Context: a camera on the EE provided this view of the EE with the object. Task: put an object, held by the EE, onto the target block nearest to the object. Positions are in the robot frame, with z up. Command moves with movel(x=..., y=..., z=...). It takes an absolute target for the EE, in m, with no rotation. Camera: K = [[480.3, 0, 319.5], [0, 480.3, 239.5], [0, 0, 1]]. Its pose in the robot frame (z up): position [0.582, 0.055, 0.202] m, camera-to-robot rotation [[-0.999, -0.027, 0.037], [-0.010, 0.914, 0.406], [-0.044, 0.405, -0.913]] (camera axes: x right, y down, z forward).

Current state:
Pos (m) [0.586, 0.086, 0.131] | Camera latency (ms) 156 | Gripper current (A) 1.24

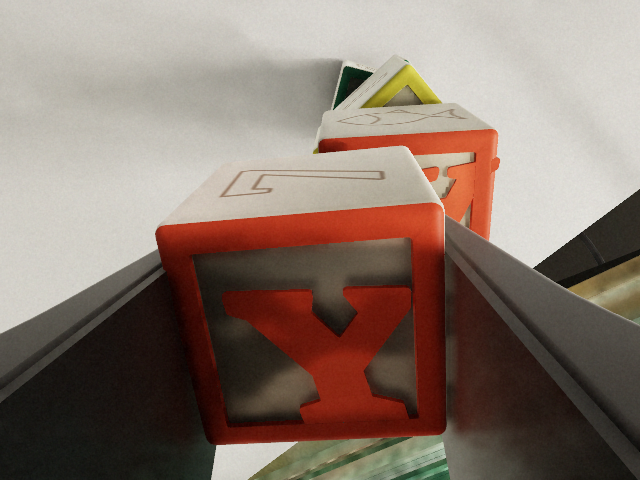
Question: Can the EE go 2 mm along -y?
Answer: movel(x=0.586, y=0.084, z=0.131)
